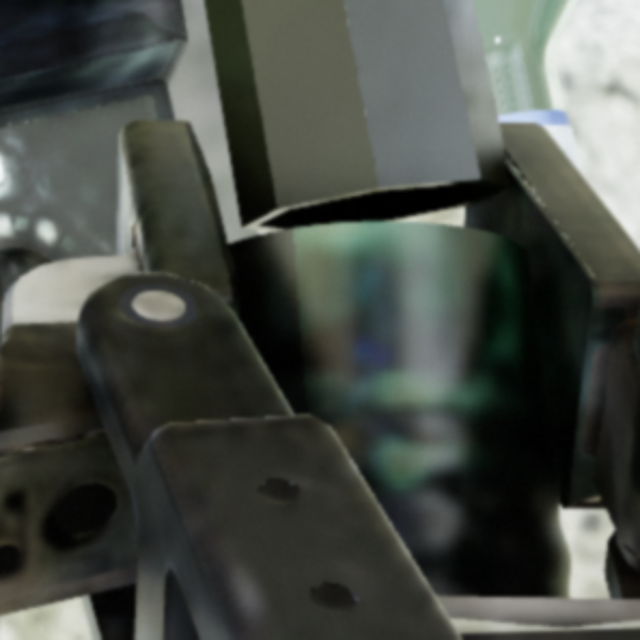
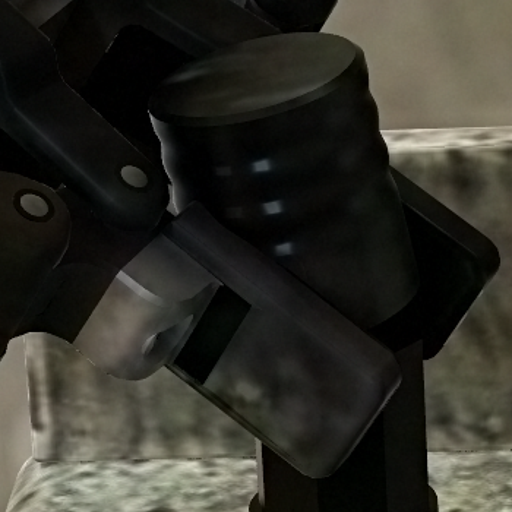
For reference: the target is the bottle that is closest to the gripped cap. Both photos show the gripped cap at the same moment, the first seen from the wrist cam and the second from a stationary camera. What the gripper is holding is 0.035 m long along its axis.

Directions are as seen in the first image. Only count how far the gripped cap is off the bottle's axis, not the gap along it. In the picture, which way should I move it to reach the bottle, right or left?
right
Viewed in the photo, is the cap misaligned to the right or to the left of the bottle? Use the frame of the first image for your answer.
Left
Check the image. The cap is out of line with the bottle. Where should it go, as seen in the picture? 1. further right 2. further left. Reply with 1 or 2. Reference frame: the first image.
1
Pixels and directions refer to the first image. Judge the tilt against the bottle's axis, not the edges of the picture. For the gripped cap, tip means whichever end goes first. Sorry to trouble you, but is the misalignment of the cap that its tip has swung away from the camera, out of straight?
Yes
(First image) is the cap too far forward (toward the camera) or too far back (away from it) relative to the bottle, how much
too far forward, 2.1 mm
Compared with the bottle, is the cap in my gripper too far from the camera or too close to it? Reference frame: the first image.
It's too close to the camera.
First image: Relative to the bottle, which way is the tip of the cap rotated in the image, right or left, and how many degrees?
Right, 5 degrees
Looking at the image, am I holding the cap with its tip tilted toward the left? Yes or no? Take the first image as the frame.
No
